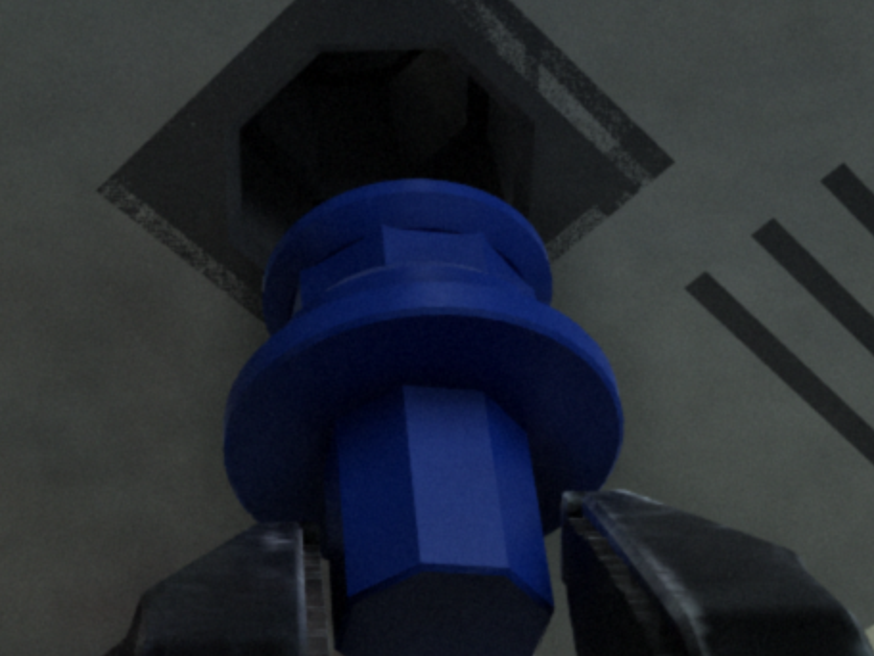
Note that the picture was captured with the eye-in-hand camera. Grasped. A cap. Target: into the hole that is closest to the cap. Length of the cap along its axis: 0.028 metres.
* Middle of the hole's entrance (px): (378, 179)
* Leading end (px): (403, 266)
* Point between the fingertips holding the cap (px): (420, 549)
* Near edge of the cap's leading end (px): (385, 164)
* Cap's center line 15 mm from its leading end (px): (423, 446)
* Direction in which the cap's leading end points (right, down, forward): [-0.05, -0.72, 0.69]
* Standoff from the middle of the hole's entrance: 10.7 mm
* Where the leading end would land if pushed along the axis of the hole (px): (389, 182)
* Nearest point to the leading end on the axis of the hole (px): (392, 264)
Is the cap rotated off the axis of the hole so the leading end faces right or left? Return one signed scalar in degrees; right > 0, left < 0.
+2
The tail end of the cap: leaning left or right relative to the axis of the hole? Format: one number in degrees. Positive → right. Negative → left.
-2
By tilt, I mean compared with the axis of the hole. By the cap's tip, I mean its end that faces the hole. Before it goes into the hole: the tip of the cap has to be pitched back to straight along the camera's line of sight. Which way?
Away from the lens
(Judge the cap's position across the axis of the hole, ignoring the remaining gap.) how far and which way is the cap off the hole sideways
0.7 mm right
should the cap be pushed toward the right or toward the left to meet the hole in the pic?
toward the left
